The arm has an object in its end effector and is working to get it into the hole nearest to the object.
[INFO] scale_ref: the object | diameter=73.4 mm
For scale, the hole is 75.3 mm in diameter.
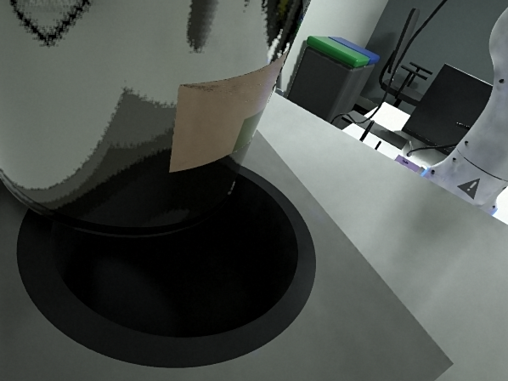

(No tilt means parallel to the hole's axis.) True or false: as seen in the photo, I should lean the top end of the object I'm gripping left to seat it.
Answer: True
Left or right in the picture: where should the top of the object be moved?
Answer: Left
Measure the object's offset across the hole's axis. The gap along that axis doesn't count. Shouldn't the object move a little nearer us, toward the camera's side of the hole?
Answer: Yes
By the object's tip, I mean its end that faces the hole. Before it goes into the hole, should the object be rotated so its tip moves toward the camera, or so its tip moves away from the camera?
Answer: It should be rotated so its tip moves toward the camera.
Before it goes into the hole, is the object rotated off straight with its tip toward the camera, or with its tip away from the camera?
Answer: It's rotated with its tip away from the camera.
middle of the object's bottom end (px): (134, 152)
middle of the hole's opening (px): (192, 223)
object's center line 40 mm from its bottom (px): (145, 36)
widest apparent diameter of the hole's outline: 248 px
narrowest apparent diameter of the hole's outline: 179 px
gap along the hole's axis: 0.66 cm
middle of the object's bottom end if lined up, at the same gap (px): (195, 209)
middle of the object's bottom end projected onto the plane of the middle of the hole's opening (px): (133, 167)
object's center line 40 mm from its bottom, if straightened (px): (139, 29)
